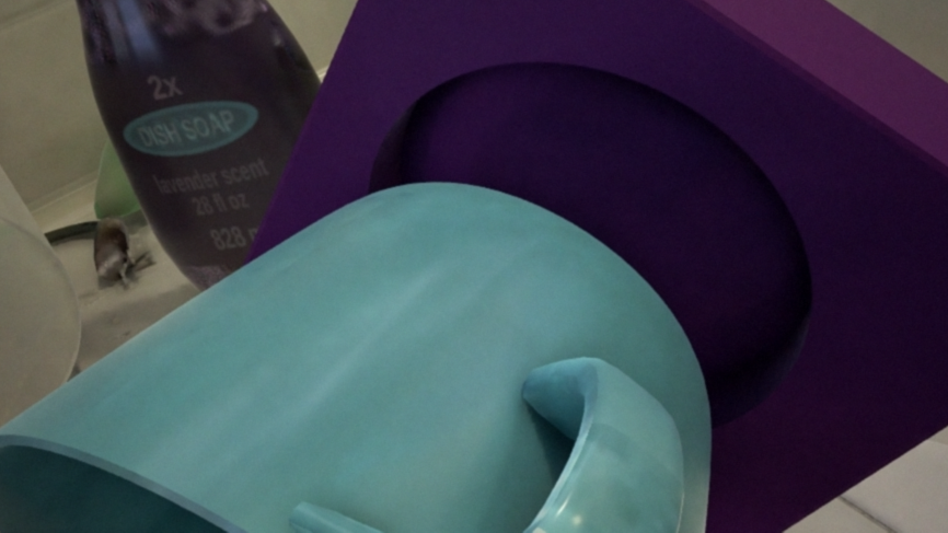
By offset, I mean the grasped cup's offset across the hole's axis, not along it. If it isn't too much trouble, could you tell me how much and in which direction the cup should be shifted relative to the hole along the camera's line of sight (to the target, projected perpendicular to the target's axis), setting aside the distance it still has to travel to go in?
3 mm toward the camera
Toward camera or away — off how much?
3 mm away from the camera.
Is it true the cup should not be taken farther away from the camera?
Yes
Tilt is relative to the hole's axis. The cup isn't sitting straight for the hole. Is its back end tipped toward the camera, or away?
Away
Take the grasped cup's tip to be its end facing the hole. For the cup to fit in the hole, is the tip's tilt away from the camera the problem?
No
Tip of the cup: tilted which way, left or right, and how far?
3° to the right
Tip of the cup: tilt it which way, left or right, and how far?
3° to the left
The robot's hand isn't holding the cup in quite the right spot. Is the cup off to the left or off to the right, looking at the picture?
It's off to the left.
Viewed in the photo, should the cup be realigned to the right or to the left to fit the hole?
Right
